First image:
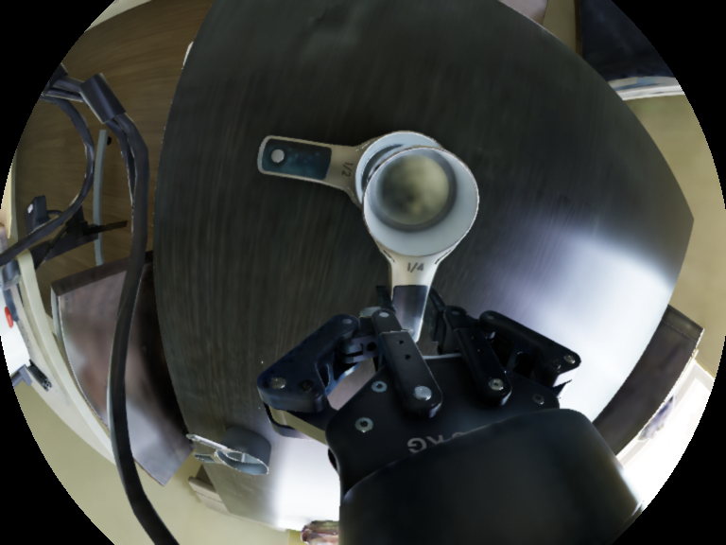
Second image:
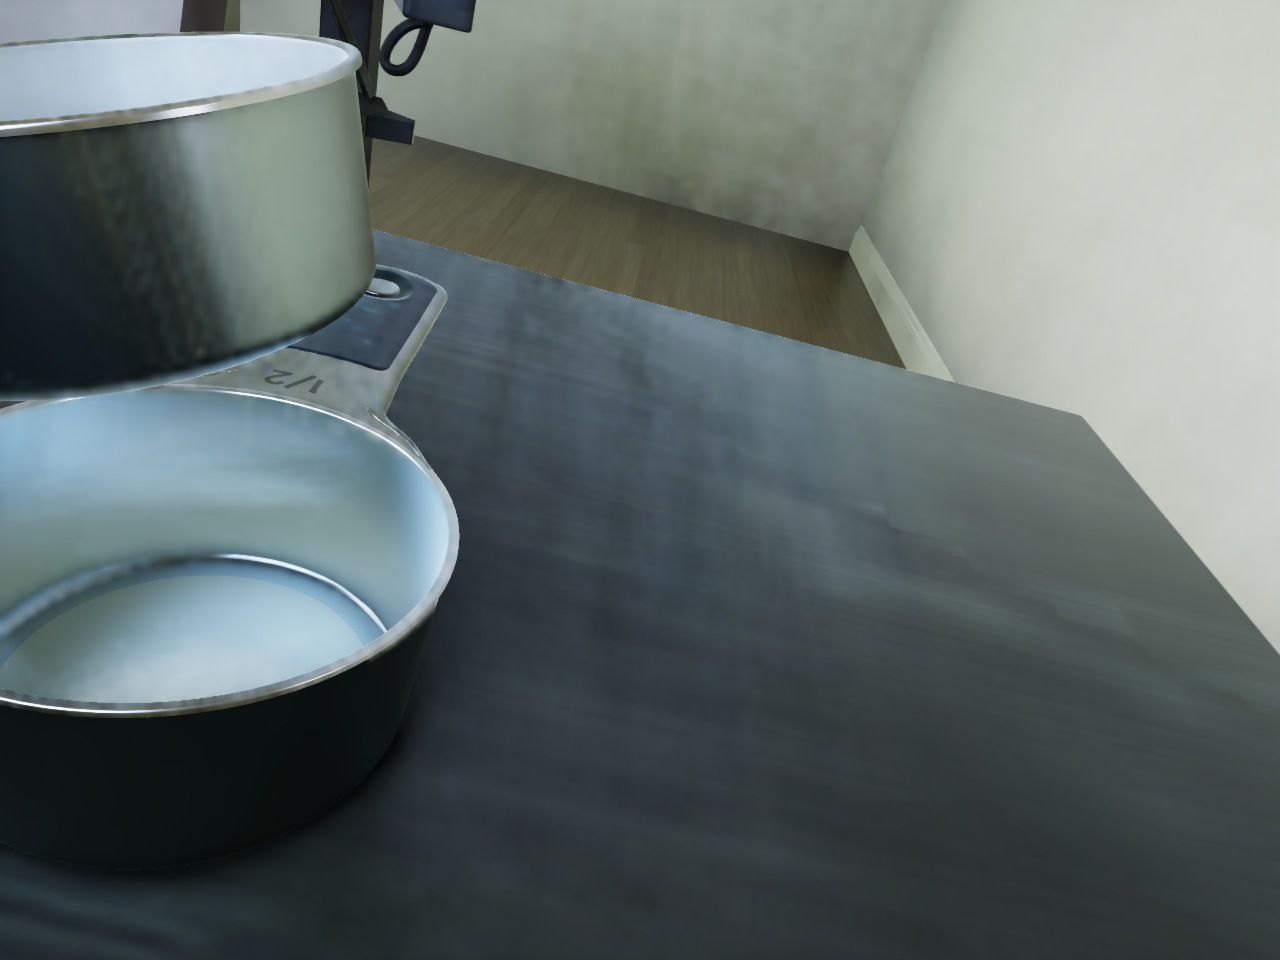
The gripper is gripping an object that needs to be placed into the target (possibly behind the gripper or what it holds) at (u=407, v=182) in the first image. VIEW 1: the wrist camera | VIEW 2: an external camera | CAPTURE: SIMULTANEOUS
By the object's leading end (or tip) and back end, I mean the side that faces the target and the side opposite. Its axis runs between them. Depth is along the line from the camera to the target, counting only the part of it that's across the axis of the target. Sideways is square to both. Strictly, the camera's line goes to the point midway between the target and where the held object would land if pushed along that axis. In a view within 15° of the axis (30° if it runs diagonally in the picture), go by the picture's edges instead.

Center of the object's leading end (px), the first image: (412, 190)
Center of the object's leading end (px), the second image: (150, 301)
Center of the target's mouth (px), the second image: (189, 508)
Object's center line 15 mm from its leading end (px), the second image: (106, 174)
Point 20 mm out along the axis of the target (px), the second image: (186, 378)
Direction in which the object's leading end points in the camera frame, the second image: [0.02, 0.83, 0.55]
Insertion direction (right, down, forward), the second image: [-0.24, 0.83, 0.50]
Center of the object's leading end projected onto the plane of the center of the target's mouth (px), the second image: (159, 496)
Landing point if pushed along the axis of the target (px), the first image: (404, 188)
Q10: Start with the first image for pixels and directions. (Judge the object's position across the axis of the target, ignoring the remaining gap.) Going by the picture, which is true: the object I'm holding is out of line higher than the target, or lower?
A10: lower
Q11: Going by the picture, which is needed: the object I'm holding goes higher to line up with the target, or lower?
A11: higher
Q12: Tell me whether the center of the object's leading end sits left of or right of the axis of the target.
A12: Left
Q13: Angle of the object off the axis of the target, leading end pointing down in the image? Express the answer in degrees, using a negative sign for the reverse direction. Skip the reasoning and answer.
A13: -15
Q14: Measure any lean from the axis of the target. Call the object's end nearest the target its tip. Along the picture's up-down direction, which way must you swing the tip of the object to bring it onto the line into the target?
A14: Downward
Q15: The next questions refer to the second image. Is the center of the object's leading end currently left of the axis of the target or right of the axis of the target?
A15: Left
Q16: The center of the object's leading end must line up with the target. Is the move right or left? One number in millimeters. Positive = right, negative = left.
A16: +3.6
